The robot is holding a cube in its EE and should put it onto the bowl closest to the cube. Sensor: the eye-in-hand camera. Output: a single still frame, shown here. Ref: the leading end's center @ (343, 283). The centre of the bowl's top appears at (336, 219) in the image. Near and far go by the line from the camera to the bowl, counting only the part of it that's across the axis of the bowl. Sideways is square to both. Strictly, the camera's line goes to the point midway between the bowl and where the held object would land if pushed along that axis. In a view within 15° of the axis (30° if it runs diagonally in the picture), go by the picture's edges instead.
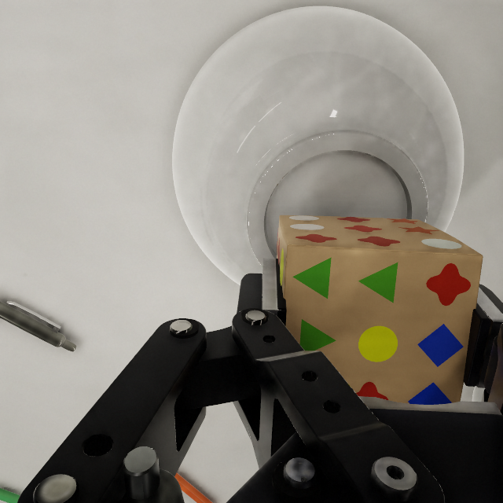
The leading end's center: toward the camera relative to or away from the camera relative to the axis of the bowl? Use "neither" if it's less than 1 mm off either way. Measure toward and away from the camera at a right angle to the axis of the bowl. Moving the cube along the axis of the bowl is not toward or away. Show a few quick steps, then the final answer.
Leading end at (343, 283), bowl at (336, 219)
Gap along the axis ≈ 20.3 mm
Pushed straight on, it lands at (334, 259)
Its miss has a component of 36.0 px away from the camera
Scale that way ≈ 2.09 px/mm
Offset = 36.0 / 2.09 = 17.2 mm
Final answer: Away
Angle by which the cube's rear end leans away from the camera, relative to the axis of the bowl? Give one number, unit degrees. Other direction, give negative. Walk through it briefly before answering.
If it were straight, the cube would be seen about 34° from end-on
It's seen about 20° from end-on
Its rear end leans 34 - 20 = 14° toward the camera, so its leading end points away from the camera
Final answer: -14
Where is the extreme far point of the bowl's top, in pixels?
(358, 276)
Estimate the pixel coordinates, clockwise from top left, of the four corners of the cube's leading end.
(278, 213), (420, 218), (405, 349), (272, 344)
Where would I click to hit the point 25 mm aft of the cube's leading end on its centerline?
(355, 306)
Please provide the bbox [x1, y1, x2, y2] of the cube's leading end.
[272, 213, 420, 349]
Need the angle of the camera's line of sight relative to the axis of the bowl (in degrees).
26°
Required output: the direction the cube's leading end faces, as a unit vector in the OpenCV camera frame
[0.02, -0.24, 0.97]
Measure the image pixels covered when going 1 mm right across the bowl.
2.5
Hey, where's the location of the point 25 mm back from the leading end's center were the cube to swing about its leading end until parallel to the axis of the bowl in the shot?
(357, 321)
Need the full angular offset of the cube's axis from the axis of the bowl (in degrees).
14°
